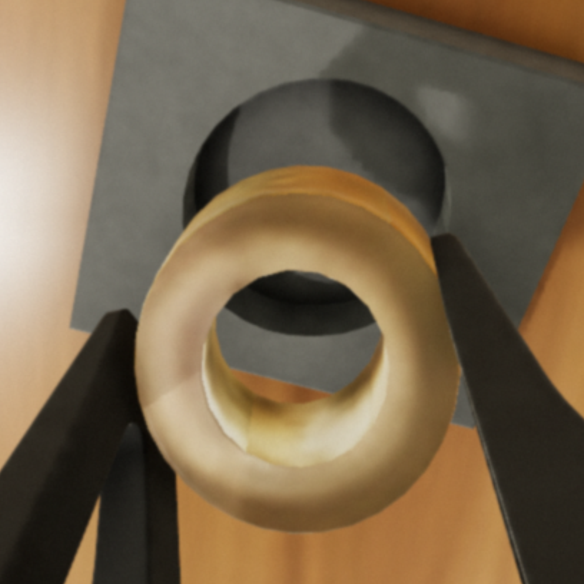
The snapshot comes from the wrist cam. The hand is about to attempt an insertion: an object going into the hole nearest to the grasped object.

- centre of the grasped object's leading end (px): (297, 320)
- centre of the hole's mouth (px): (314, 216)
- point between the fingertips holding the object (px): (288, 295)
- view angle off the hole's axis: 26°
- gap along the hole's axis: 29 mm
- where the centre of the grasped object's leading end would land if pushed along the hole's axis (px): (309, 229)
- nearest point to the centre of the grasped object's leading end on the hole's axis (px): (303, 305)
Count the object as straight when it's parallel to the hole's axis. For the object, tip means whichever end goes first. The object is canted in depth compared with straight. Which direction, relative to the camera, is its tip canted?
Away from the camera
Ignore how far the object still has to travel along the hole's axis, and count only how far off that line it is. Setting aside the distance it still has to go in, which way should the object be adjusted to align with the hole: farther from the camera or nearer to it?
Nearer
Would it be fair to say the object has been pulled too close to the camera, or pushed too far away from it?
pushed
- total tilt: 12°
